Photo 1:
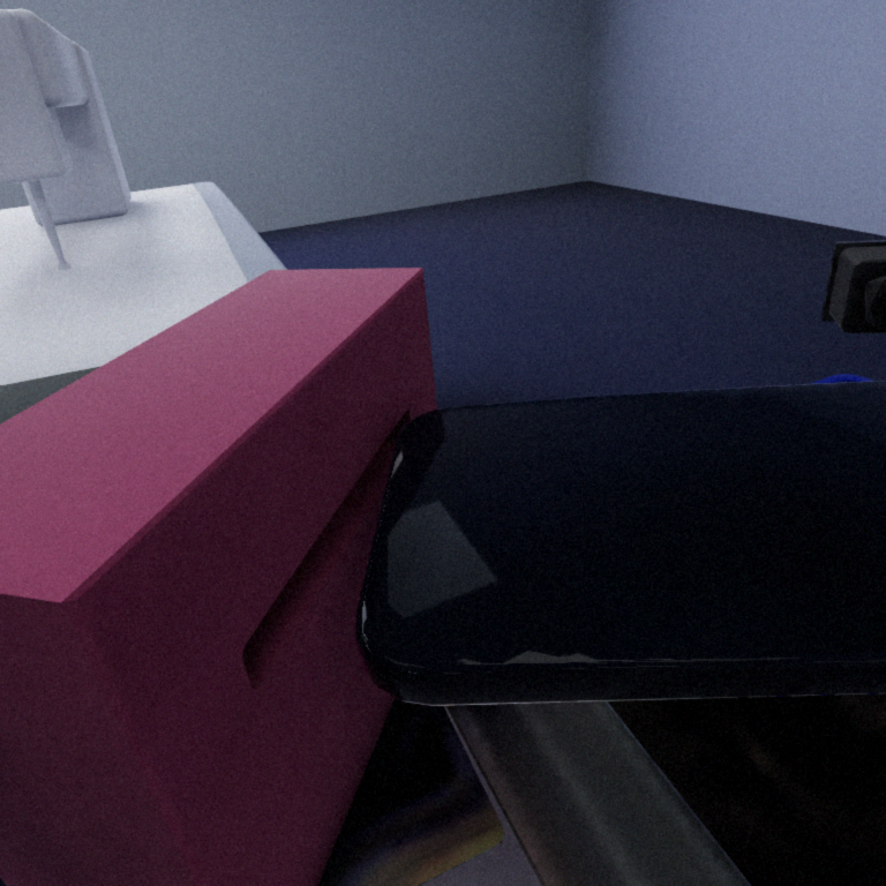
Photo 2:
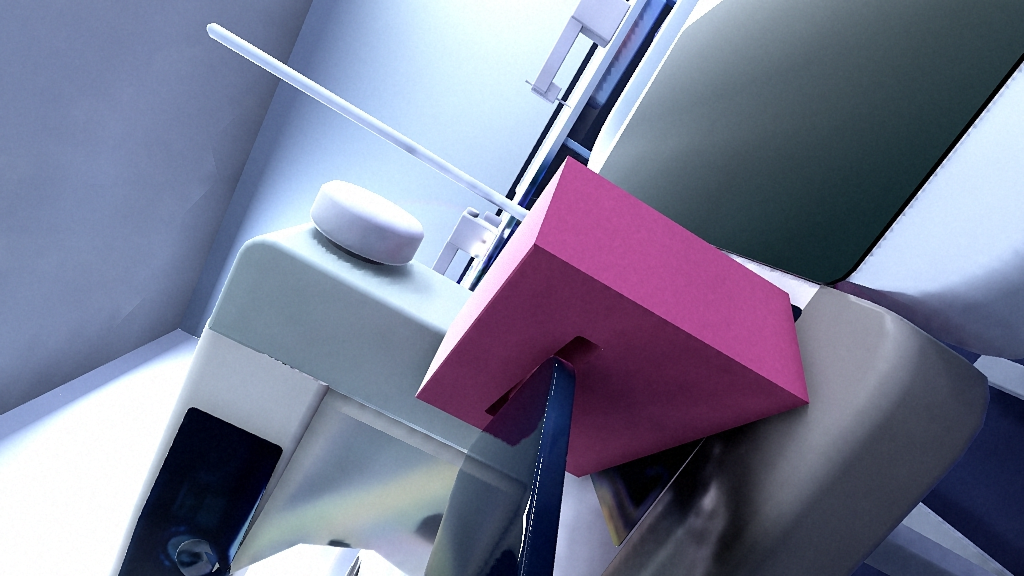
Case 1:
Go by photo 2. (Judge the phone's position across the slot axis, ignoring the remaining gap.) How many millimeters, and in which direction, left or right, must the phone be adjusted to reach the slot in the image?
4.5 mm, right

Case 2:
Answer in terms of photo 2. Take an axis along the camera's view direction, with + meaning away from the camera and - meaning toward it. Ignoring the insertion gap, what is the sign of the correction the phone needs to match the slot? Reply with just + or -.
-

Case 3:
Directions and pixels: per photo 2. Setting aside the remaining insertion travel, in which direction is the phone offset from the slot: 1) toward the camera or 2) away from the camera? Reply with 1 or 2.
2

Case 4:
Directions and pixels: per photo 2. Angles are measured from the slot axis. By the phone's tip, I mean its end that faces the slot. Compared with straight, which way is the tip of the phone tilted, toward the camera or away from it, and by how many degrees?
Away from the camera, 12°

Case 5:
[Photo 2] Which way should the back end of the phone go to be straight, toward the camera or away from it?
Away from the camera, by 12°.

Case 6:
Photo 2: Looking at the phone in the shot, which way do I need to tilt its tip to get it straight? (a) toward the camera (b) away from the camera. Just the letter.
a

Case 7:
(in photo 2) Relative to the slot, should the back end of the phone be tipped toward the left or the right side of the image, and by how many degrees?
Toward the left side, 3 degrees

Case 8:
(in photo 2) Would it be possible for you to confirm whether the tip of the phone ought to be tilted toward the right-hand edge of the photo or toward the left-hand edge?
It ought to be tilted toward the right-hand edge.

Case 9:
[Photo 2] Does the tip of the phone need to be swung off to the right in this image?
Yes.
